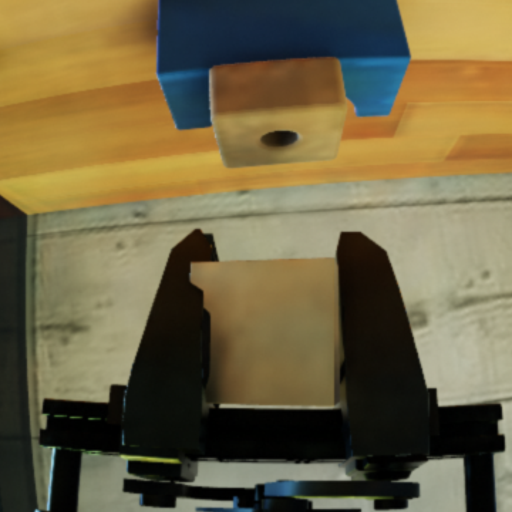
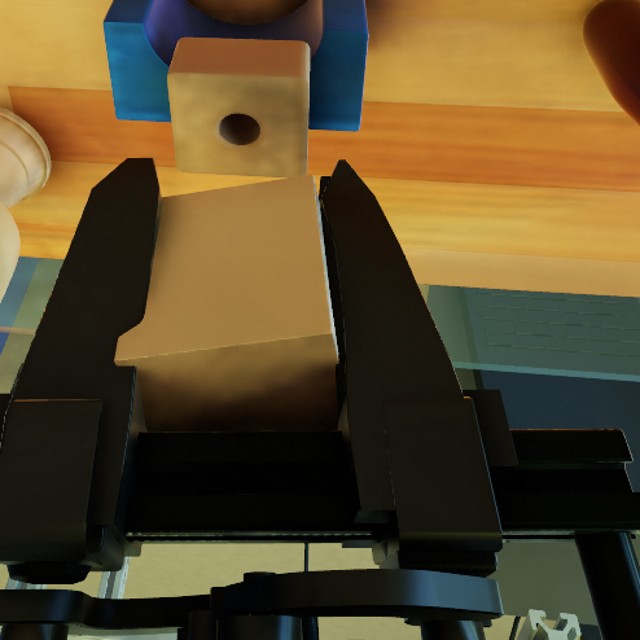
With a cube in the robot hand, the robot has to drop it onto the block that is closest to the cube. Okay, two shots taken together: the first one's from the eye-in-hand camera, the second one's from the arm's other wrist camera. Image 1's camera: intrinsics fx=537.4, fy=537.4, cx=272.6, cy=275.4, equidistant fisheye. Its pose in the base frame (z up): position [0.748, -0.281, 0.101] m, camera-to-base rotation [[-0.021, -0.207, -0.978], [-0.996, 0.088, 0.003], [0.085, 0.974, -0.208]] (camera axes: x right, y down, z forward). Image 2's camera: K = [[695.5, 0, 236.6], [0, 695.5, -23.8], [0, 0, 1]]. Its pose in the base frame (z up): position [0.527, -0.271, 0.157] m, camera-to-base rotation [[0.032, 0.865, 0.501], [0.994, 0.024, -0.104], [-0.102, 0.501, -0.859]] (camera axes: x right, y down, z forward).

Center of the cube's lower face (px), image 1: (274, 272)
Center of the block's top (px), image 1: (280, 141)
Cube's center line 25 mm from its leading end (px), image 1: (273, 384)
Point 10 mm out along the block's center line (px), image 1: (284, 180)
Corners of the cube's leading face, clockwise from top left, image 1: (190, 262), (334, 257), (344, 280), (229, 283)
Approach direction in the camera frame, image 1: [-0.09, -0.97, 0.21]
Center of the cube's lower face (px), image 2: (243, 245)
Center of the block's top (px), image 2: (238, 129)
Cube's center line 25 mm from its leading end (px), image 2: (243, 385)
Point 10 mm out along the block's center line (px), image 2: (233, 163)
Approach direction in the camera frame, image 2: [0.10, -0.50, 0.86]
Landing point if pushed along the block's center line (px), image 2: (257, 124)
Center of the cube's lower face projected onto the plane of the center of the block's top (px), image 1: (263, 146)
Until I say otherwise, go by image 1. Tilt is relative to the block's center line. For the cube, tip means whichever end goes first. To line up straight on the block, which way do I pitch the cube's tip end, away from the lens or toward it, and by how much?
Away from the lens, 2°
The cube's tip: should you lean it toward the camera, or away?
away
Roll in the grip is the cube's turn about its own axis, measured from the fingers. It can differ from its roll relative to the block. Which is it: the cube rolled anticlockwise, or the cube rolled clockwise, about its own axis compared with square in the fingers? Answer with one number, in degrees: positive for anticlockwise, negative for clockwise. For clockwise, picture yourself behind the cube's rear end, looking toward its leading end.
11
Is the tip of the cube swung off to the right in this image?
Yes.
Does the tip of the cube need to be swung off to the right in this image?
No.
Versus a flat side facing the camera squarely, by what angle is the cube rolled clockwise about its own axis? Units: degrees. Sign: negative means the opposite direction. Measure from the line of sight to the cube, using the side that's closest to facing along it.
-12
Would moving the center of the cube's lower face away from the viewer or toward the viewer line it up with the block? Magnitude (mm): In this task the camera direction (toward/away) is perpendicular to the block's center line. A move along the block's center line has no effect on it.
Toward, 1.6 mm
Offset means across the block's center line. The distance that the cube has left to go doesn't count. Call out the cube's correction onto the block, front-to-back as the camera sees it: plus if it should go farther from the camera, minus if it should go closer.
-1.6 mm
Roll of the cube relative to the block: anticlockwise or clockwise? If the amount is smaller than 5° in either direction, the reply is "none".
Anticlockwise
